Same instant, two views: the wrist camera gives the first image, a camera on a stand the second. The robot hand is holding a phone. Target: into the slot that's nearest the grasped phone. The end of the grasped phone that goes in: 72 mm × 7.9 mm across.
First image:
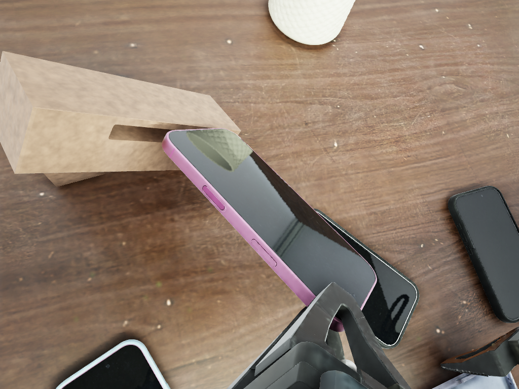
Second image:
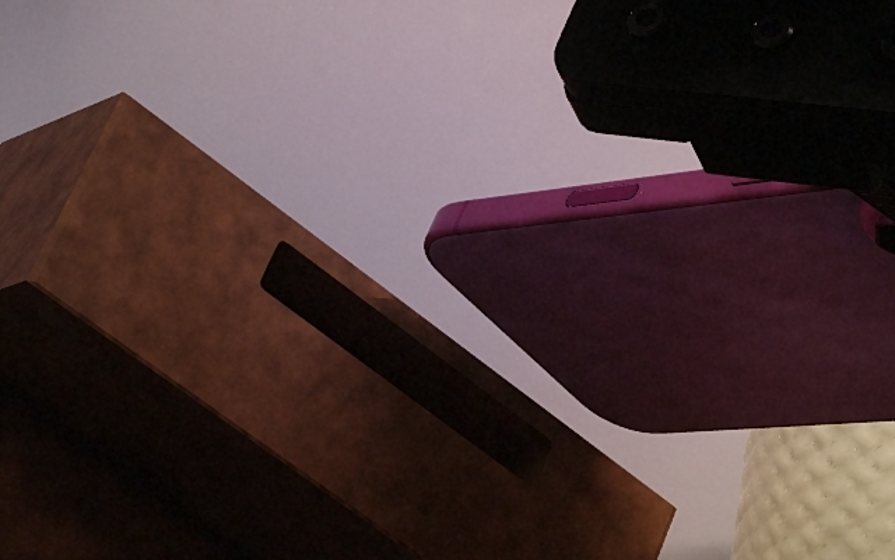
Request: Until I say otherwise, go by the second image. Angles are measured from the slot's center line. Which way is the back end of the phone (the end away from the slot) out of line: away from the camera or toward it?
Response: Away from the camera

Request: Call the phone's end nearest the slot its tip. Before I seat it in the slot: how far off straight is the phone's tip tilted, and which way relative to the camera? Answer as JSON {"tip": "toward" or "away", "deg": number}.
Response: {"tip": "toward", "deg": 6}

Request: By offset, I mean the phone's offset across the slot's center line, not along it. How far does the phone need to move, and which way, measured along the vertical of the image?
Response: 2.7 mm toward the bottom

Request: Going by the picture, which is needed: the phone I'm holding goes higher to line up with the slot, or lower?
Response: lower

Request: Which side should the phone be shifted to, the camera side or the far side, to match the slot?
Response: The camera side, 18.2 mm.

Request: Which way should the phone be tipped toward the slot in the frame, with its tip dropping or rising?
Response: dropping

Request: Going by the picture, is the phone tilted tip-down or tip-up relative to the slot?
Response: tip-up
